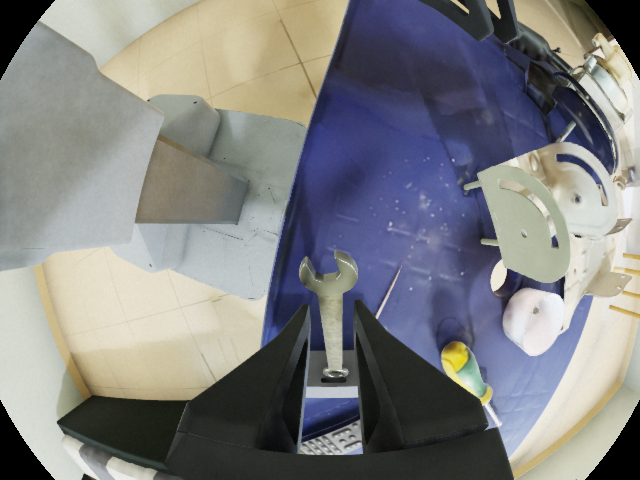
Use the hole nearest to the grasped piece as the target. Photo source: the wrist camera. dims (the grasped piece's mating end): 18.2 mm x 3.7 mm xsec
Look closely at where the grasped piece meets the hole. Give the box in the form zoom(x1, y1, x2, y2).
zoom(280, 300, 390, 410)
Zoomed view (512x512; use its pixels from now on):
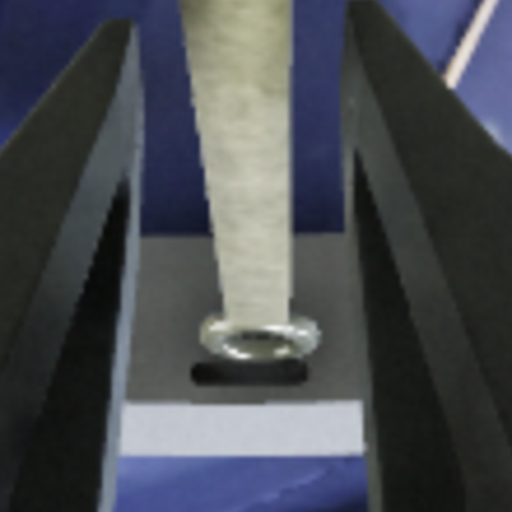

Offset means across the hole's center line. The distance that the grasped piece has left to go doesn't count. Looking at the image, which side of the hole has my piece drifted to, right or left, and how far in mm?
Right, 2 mm

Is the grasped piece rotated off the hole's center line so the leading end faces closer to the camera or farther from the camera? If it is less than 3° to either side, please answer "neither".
farther

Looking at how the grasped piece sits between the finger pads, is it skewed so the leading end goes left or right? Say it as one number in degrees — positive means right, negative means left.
+2

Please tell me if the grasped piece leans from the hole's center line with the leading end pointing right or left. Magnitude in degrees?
right, 1°

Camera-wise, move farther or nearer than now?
Nearer

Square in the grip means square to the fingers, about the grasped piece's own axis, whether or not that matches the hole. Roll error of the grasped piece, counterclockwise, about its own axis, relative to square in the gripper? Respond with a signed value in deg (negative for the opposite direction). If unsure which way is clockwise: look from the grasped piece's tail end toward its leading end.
-3

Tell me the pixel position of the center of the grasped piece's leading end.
(260, 354)

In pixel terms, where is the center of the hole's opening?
(249, 373)

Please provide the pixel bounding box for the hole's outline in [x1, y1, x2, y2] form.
[190, 360, 309, 385]

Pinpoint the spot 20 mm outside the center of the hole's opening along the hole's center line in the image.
(247, 312)

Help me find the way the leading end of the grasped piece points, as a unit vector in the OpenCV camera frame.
[0.08, 0.78, 0.62]

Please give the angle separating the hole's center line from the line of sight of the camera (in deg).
28°

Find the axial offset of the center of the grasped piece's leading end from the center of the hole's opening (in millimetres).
2 mm

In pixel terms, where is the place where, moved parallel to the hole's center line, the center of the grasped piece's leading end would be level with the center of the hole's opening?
(260, 361)

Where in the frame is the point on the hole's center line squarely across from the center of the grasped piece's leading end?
(249, 366)

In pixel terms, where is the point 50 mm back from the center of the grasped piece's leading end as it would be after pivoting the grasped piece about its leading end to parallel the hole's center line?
(254, 169)
